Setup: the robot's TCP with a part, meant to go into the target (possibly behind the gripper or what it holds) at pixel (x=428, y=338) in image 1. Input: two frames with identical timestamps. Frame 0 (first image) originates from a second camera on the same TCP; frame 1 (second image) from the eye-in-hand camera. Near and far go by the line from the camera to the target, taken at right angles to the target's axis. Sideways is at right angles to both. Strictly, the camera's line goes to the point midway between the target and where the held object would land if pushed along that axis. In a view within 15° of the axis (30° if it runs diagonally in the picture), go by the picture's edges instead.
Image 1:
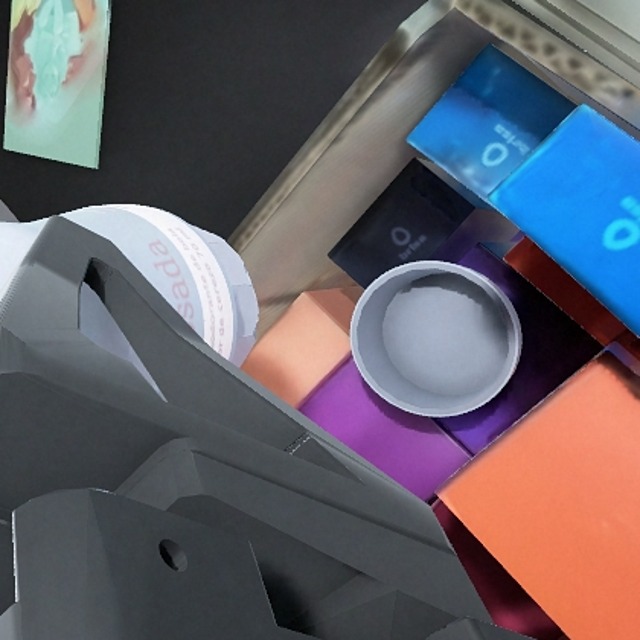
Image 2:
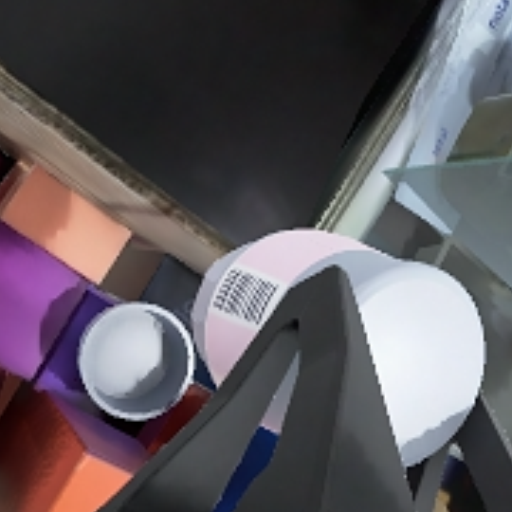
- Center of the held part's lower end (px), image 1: (176,310)
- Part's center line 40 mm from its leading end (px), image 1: (88,325)
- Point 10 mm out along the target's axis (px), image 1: (419,341)
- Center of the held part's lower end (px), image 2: (263,315)
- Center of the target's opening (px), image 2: (139,362)
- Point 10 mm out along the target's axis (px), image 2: (145,367)
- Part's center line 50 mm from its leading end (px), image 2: (352,350)
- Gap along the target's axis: 107.6 mm
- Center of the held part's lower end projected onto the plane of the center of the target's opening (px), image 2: (159,283)
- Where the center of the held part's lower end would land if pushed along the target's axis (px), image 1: (331,291)
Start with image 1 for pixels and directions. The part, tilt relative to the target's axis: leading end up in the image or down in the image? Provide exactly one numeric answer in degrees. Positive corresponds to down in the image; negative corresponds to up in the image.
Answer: -2
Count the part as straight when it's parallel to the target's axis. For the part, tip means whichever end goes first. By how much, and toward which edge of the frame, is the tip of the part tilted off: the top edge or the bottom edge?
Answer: 2° toward the top edge
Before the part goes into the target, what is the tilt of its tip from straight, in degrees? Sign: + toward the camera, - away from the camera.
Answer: -2°
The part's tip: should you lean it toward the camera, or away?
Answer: toward
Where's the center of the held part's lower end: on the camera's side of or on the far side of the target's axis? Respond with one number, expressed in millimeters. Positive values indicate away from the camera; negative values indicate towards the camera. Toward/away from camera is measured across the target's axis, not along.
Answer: 28.6
